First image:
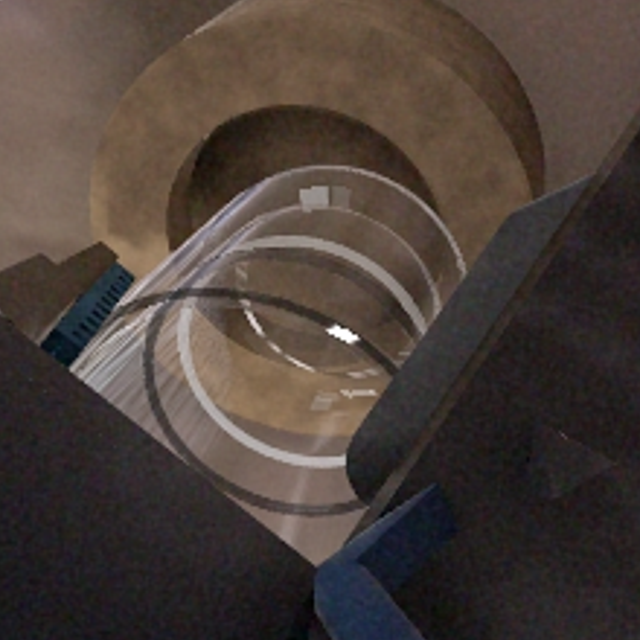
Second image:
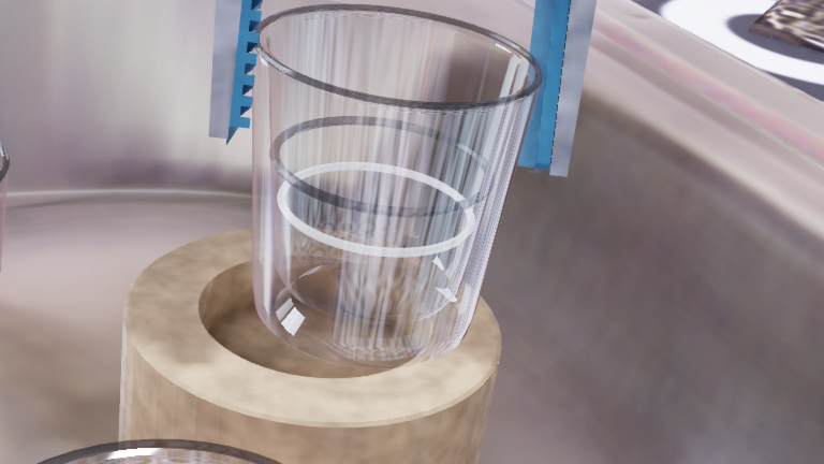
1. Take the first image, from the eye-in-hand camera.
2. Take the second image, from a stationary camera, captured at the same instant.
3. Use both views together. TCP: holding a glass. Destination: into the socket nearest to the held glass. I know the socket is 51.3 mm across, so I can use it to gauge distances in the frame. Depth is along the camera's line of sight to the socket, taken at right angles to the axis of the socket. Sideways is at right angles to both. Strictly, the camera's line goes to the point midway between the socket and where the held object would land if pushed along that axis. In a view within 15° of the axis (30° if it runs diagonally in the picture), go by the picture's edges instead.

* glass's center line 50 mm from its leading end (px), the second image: (392, 99)
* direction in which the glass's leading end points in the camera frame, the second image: [-0.14, 0.88, 0.45]
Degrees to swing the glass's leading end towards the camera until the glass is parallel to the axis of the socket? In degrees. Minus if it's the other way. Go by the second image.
0
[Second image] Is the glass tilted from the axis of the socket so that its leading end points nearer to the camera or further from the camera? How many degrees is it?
0 deg
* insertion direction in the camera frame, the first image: [0.27, -0.41, 0.87]
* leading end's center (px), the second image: (361, 312)
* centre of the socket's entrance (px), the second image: (316, 311)
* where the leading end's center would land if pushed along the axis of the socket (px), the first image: (338, 282)
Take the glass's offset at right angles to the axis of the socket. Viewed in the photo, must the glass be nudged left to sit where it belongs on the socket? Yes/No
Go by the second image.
Yes
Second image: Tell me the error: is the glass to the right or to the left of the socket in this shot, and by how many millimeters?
To the right, 9.8 millimeters
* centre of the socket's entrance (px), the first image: (301, 243)
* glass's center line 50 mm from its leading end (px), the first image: (261, 441)
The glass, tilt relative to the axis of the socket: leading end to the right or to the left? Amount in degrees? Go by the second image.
0 deg
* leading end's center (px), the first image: (336, 285)
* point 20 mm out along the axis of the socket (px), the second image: (326, 230)
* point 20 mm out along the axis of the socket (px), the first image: (272, 291)
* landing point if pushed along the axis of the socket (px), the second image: (361, 317)
